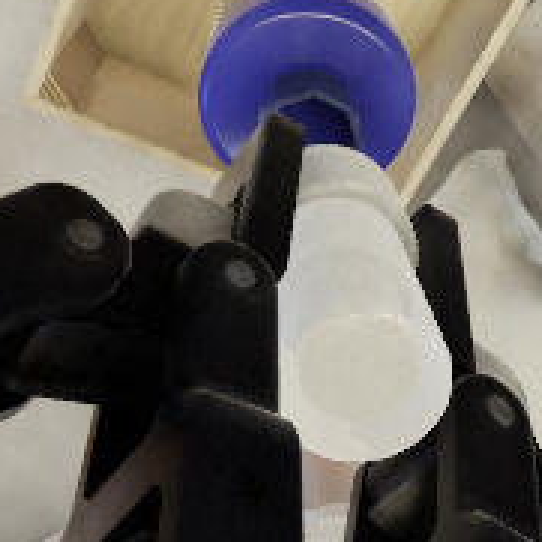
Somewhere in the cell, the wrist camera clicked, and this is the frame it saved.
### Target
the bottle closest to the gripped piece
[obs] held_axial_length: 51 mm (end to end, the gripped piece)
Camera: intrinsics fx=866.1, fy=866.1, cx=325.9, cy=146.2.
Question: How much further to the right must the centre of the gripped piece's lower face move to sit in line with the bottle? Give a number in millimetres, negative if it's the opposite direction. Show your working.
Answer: Leading end at (321, 219), bottle at (311, 139)
Gap along the axis ≈ 33.9 mm
Pushed straight on, it lands at (313, 140)
Its miss has a component of 2.0 px to the right
Scale that way ≈ 4.78 px/mm
Offset = 2.0 / 4.78 = 0.4 mm
Final answer: -0.4
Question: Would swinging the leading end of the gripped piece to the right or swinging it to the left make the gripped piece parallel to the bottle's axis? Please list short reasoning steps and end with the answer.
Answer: Leading end at (321, 219)
50 mm back along its center line: (363, 385)
If it were straight, that would be at (341, 420)
The difference has a component of 24.9 px to the right
At about 8.32 px/mm, that's 24.9 / 8.32 = 3.0 mm
Its back end leans asin(3.0 / 50) = 3° that way, so its leading end points to the left
Final answer: right
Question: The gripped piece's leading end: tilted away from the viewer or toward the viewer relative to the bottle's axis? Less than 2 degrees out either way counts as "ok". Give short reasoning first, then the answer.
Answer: Leading end at (321, 219)
50 mm back along its center line: (363, 385)
If it were straight, that would be at (341, 420)
The difference has a component of 31.1 px toward the viewer
At about 6.55 px/mm, that's 31.1 / 6.55 = 4.7 mm
Its back end leans asin(4.7 / 50) = 5° that way, so its leading end points away from the viewer
Final answer: away
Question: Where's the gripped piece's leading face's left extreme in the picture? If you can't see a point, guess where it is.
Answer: (241, 229)
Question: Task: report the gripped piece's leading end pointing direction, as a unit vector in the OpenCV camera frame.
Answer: [-0.11, -0.32, 0.94]
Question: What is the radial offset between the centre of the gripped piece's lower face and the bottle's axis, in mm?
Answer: 0.5
